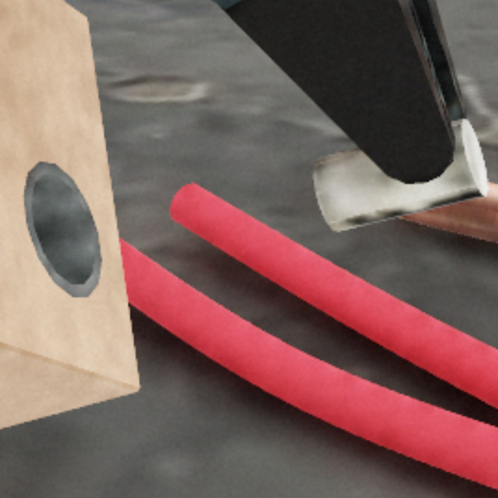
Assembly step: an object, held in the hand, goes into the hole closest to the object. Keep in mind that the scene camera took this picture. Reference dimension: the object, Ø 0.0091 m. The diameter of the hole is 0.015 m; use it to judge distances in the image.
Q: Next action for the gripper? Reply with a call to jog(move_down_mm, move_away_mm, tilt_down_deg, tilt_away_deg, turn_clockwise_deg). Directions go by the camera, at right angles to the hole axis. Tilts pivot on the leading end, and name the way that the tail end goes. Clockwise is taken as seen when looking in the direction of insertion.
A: jog(-6.2, -3.8, -3, 0, 0)
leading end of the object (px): (327, 195)
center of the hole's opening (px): (64, 229)
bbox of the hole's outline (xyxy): [31, 174, 94, 284]
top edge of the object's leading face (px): (317, 158)
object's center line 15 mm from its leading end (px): (451, 163)
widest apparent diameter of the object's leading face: 75 px
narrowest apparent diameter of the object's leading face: 22 px
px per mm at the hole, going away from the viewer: 3.6
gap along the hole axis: 33.1 mm
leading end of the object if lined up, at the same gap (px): (301, 148)
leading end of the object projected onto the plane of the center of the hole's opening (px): (92, 270)
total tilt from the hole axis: 3.4°
